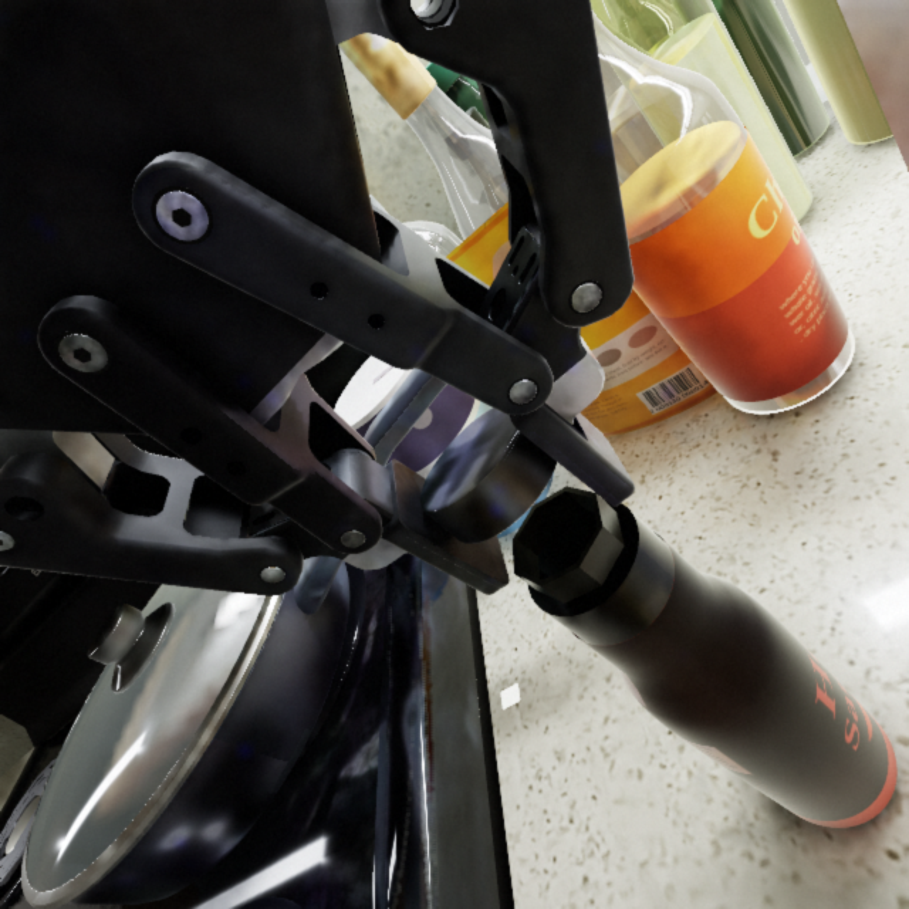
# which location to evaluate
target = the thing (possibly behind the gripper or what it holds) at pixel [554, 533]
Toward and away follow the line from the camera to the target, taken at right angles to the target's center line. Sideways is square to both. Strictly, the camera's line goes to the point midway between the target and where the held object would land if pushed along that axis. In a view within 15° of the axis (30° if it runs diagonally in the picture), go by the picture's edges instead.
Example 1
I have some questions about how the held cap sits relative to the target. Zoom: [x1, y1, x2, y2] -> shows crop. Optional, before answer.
[410, 370, 660, 620]
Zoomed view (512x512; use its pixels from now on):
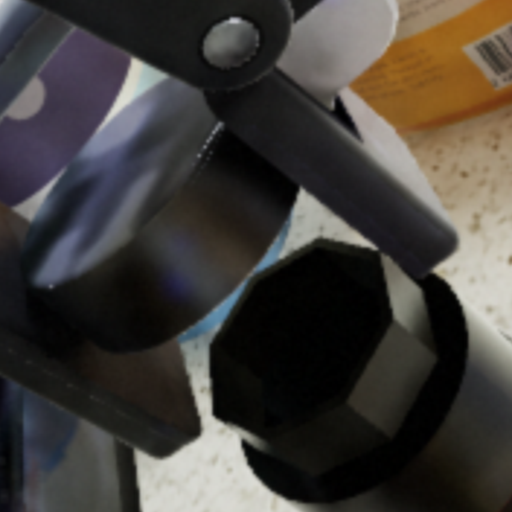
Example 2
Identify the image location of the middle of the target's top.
(295,333)
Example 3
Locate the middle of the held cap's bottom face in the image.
(195,240)
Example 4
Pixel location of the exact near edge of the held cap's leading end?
(249,282)
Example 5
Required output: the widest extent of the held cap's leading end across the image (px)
289 px
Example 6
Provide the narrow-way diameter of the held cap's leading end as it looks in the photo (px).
122 px
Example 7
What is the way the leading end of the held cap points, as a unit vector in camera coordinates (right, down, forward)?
[0.70, 0.64, 0.32]
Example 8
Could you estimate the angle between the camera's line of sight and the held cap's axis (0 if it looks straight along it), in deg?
65°
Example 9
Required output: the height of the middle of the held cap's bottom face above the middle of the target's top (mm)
15.9 mm
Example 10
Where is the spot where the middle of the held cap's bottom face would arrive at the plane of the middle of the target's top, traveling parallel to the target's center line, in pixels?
(282,312)
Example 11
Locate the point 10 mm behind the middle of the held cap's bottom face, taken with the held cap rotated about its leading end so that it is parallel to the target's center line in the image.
(136,190)
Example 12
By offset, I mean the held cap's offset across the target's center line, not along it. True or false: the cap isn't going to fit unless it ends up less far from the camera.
True
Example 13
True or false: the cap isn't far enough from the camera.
False
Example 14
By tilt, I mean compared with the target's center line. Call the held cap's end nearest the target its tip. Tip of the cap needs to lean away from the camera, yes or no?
Yes
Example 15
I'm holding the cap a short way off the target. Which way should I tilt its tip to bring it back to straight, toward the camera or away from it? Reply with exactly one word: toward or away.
away
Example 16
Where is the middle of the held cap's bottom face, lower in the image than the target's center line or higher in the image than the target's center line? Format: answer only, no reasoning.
Higher
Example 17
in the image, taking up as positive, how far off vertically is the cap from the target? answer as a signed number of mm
+0.9 mm
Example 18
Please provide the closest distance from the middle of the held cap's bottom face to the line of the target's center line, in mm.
4.3 mm
